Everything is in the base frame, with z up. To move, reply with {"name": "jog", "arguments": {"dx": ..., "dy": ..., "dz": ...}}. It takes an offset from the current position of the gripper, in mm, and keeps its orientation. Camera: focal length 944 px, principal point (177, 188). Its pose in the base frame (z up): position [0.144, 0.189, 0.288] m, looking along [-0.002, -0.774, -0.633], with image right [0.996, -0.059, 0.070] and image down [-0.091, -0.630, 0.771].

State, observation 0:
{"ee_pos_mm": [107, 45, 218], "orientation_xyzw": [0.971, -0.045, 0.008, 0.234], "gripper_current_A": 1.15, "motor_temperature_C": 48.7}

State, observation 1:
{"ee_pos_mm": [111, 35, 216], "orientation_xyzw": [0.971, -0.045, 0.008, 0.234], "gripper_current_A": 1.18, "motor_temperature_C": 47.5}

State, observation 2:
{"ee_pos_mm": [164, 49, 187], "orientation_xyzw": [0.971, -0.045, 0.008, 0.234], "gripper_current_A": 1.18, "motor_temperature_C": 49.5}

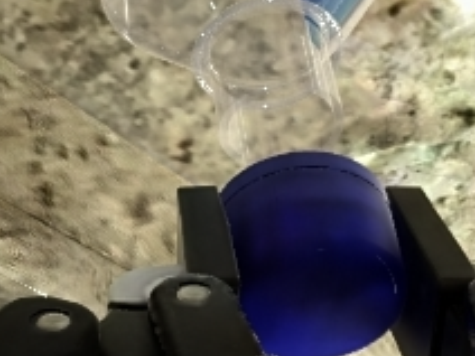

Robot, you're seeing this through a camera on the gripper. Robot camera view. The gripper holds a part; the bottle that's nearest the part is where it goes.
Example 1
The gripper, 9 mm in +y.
{"name": "jog", "arguments": {"dx": 0, "dy": 9, "dz": 0}}
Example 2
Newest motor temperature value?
49.5 C
